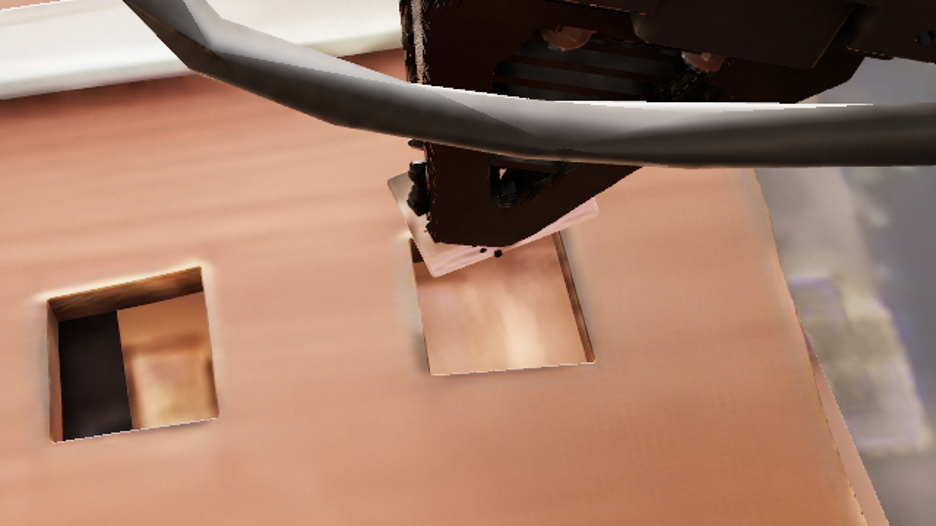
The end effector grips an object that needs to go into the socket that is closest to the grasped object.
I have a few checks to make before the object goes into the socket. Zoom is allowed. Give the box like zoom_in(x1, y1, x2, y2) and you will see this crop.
zoom_in(320, 50, 700, 430)
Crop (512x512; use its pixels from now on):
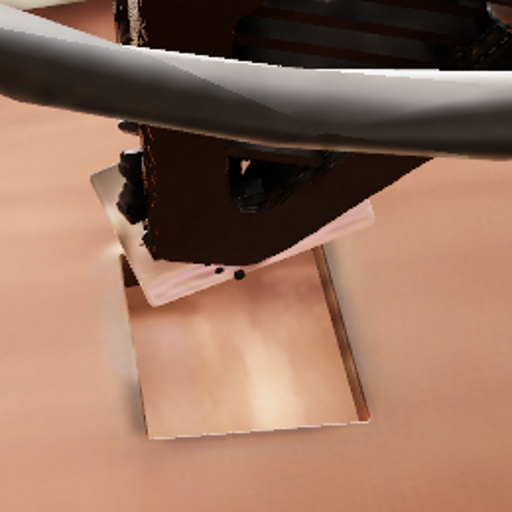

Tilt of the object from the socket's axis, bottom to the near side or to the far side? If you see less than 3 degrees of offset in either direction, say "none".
none

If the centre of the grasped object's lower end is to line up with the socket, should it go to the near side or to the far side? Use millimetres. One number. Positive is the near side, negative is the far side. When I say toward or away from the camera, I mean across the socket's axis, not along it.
-0.1

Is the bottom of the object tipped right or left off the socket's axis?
Right

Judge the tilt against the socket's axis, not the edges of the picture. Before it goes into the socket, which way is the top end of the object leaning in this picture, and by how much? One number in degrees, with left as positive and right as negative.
12°

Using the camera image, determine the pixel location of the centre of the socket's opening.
[235, 330]

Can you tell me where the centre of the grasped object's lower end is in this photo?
[237, 212]

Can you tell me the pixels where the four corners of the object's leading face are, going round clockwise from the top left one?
[99, 202], [325, 108], [381, 223], [145, 321]

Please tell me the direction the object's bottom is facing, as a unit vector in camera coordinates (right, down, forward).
[0.24, 0.57, 0.78]

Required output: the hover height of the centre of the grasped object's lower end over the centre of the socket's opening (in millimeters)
28.5 mm

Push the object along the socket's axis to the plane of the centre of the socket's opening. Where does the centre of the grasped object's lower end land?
[240, 331]
